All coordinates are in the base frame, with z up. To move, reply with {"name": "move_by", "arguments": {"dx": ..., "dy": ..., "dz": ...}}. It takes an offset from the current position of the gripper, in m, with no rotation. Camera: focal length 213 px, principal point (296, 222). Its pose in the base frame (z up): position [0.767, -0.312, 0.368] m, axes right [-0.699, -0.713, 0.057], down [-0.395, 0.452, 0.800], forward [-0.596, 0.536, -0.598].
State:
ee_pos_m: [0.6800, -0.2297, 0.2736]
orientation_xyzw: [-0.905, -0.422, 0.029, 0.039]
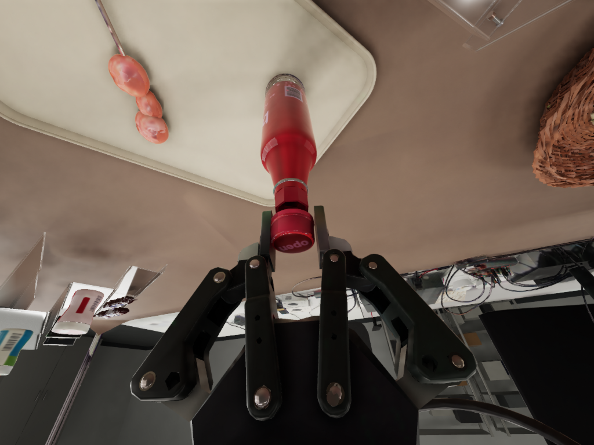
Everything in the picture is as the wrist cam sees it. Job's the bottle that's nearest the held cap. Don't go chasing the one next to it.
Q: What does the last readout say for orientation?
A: [-0.905, -0.422, 0.029, 0.039]

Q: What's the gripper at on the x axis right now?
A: 0.6800

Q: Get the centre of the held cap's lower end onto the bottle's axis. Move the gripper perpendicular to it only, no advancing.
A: {"name": "move_by", "arguments": {"dx": 0.0022, "dy": -0.0024, "dz": 0.0000}}
